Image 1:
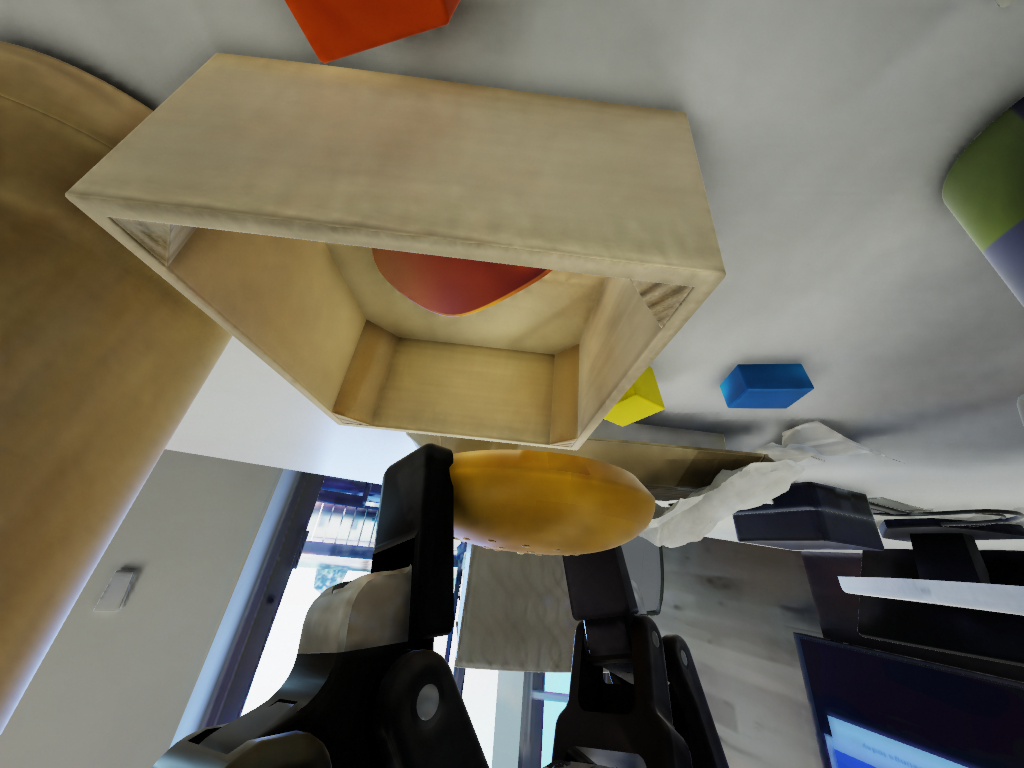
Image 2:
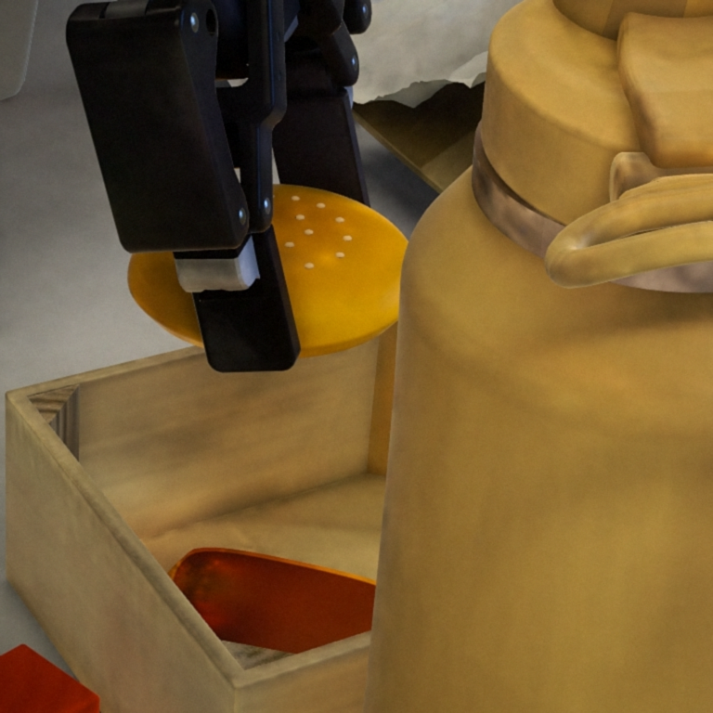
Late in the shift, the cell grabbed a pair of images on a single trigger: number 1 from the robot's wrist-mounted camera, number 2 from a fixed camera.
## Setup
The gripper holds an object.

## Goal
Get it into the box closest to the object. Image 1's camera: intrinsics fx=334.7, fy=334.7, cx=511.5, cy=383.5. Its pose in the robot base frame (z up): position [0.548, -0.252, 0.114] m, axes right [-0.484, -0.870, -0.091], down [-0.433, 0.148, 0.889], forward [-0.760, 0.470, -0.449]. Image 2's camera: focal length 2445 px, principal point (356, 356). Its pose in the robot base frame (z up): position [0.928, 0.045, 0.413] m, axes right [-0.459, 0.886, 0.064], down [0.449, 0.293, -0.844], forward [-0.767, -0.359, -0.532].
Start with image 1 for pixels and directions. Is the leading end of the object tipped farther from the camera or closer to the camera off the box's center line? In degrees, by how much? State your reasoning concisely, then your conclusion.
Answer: Leading end at (529, 480)
20 mm back along its center line: (525, 550)
If it were straight, that would be at (524, 550)
The difference has a component of 0.1 px closer to the camera
At about 0.54 px/mm, that's 0.1 / 0.54 = 0.2 mm
Its back end leans asin(0.2 / 20) = 1° that way, so its leading end points farther from the camera
So: 1° farther
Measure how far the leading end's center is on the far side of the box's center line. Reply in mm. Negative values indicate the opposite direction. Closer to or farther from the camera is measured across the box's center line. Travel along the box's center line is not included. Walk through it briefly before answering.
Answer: Image 1: leading end at (529, 480), box at (443, 383)
Image 2: leading end at (273, 292), box at (346, 461)
Let g be the gap along the axis, d the offset away from image 1's camera, and s the offset to the right in image 1
s ≈ 33.6 mm
In image 1 it looks 24.7 mm out along the axis: 0.91 g + 0.42 d - 0.06 s = 24.7
In image 2 it looks -21.8 mm across the axis (right is positive): 0.88 d - 0.48 s = -21.8
Solving: g = 32.3 mm, d = -6.4 mm
So: -6.4
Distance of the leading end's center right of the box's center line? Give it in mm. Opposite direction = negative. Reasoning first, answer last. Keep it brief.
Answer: Leading end at (529, 480), box at (443, 383)
Gap along the axis ≈ 32.5 mm
Pushed straight in, it lands at (535, 388)
Its miss has a component of 91.8 px right
Scale that way ≈ 2.73 px/mm
Offset = 91.8 / 2.73 = 33.6 mm
So: 33.6
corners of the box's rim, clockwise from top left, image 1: (106, 216), (701, 285), (570, 447), (341, 422)
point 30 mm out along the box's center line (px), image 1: (426, 464)
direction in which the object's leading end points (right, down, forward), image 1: [0.08, -0.89, 0.46]
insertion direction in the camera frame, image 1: [0.09, -0.89, 0.45]
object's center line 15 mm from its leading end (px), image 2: (275, 241)
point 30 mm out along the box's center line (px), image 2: (353, 361)
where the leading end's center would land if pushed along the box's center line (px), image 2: (267, 398)
